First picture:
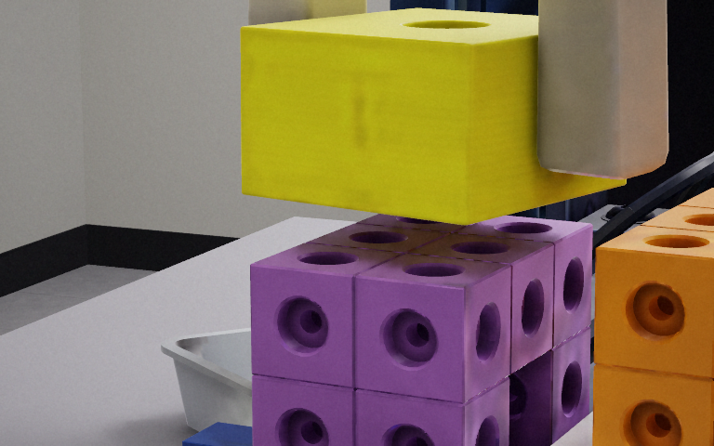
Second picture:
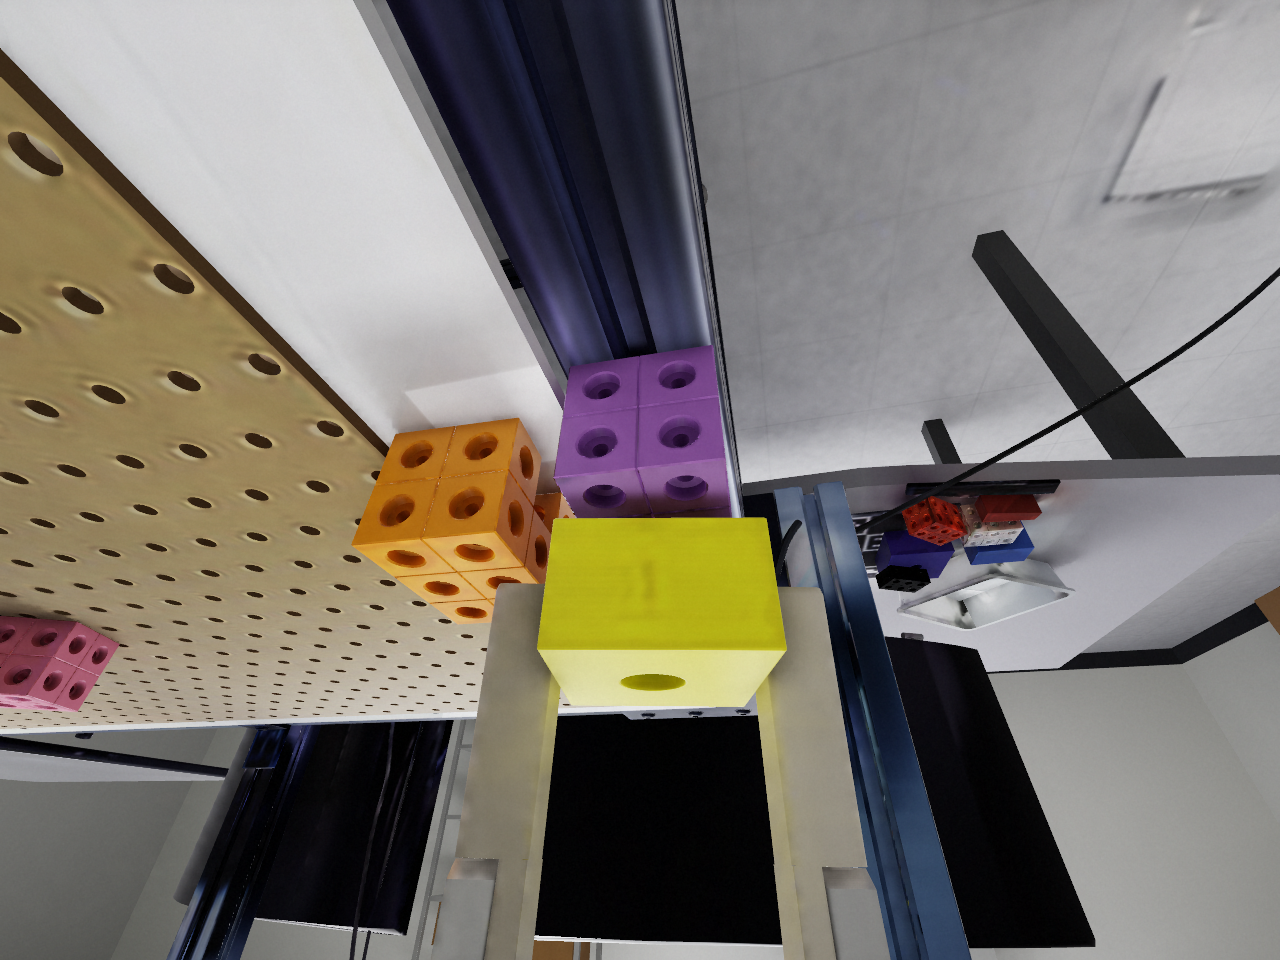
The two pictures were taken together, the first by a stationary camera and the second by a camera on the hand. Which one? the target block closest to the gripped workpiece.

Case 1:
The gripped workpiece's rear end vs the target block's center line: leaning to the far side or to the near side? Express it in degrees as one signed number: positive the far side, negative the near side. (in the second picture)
1
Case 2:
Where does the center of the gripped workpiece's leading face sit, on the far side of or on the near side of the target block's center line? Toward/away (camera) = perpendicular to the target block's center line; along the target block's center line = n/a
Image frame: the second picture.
Far side
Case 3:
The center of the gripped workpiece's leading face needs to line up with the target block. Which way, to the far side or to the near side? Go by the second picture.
Near side
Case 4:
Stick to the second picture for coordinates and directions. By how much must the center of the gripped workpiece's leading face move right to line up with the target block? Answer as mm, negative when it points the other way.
0
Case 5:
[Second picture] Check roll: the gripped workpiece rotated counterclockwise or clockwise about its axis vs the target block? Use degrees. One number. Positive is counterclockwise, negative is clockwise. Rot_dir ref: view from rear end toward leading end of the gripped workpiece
-11
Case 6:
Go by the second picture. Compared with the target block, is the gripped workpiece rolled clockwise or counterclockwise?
Clockwise
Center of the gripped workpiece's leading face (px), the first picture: (436, 189)
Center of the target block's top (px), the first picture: (428, 242)
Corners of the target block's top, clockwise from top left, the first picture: (246, 263), (398, 204), (595, 222), (465, 287)
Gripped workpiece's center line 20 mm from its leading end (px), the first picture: (438, 79)
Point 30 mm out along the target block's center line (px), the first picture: (429, 77)
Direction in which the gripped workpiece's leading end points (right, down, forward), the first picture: [0.00, 0.98, 0.18]
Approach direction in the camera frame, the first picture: [0.01, 0.98, 0.20]
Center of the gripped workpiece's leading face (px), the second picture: (658, 566)
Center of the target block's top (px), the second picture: (658, 532)
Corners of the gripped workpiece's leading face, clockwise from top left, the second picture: (552, 516), (767, 516), (736, 603), (579, 603)
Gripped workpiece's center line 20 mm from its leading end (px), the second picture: (659, 640)
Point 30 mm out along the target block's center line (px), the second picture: (659, 640)
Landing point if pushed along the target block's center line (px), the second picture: (658, 536)
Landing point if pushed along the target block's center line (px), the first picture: (436, 240)
